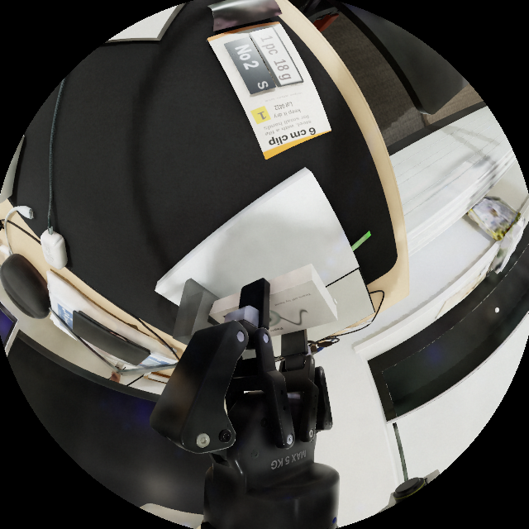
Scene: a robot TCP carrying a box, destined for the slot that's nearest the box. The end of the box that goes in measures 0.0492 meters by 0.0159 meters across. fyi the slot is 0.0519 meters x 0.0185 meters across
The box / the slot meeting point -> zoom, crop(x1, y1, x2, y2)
crop(140, 200, 360, 420)
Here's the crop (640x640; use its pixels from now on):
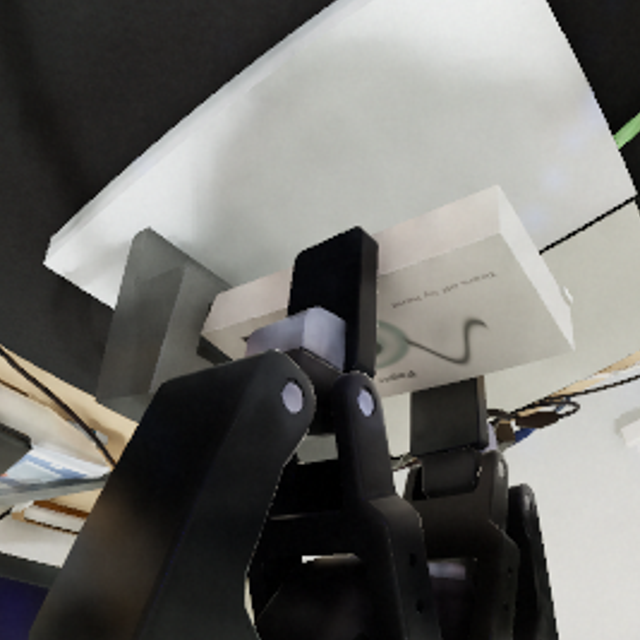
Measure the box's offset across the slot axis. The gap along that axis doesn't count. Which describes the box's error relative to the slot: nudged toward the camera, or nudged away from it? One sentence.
It's nudged toward the camera.
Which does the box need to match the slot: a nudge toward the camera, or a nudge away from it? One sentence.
It needs a nudge away from the camera.
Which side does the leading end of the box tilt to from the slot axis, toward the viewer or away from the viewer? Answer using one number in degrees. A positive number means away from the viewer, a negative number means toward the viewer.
0.2
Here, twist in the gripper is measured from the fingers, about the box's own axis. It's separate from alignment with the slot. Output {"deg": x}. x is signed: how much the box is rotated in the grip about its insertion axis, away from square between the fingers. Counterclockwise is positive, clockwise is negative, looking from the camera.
{"deg": -7.1}
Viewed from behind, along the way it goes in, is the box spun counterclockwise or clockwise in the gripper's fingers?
clockwise
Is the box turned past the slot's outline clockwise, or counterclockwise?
clockwise
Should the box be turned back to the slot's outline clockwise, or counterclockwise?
counterclockwise
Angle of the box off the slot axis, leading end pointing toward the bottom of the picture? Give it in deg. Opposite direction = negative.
0.3
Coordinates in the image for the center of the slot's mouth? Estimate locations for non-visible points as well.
(261, 363)
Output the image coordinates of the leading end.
(261, 357)
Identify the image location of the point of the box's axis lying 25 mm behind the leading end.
(321, 342)
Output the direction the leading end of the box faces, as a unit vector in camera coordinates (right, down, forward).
[-0.81, 0.36, 0.46]
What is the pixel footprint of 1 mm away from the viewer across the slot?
2.1
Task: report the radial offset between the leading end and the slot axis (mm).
2.8
